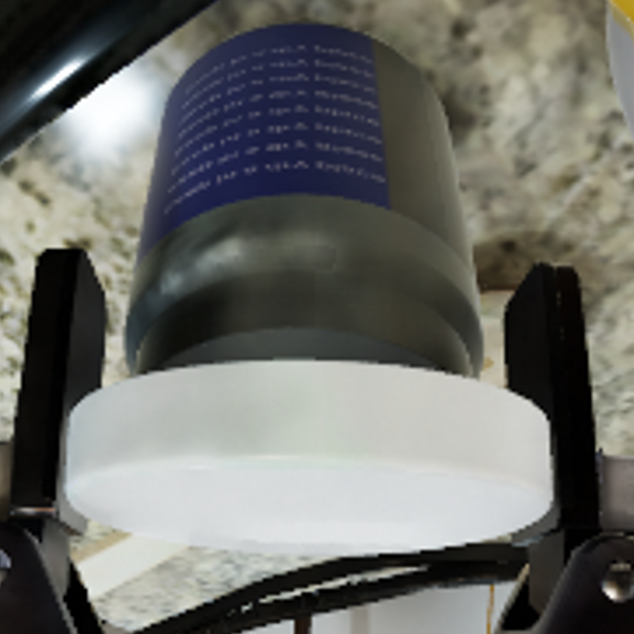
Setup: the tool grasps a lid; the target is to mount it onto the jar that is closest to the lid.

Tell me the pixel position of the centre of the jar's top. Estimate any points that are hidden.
(303,441)
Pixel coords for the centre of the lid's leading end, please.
(308,442)
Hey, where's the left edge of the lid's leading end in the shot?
(73,434)
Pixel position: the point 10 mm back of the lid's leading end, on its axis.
(307,514)
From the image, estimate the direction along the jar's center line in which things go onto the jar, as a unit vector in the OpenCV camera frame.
[0.06, -0.76, 0.65]
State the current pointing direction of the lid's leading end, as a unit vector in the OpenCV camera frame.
[0.04, -0.91, 0.41]
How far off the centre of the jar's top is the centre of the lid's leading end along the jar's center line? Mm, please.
12 mm
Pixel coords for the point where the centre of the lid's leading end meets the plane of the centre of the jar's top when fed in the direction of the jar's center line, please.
(310,370)
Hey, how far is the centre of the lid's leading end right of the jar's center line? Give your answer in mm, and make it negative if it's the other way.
+1
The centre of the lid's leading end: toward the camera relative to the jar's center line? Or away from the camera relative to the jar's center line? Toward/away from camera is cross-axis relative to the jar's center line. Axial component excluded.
toward
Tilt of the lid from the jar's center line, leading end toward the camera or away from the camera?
toward
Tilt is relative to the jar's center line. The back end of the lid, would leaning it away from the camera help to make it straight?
No
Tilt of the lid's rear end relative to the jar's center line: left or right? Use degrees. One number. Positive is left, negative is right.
-1
